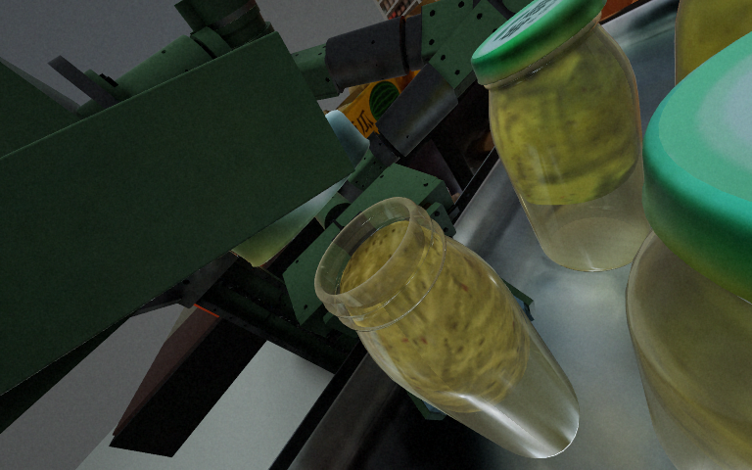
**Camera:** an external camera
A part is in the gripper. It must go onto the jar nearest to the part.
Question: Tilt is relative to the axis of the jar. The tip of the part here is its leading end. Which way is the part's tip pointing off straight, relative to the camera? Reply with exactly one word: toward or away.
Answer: toward

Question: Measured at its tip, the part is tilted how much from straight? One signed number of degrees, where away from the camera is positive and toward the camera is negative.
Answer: -4°

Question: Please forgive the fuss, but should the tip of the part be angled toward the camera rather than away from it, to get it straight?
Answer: No

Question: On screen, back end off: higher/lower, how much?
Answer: Lower, 2°

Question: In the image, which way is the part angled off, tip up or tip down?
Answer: Tip up

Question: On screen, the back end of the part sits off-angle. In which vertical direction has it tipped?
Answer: Down

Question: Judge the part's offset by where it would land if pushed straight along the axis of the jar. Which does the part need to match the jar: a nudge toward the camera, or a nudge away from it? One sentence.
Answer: It needs a nudge toward the camera.

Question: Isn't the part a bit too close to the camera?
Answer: No
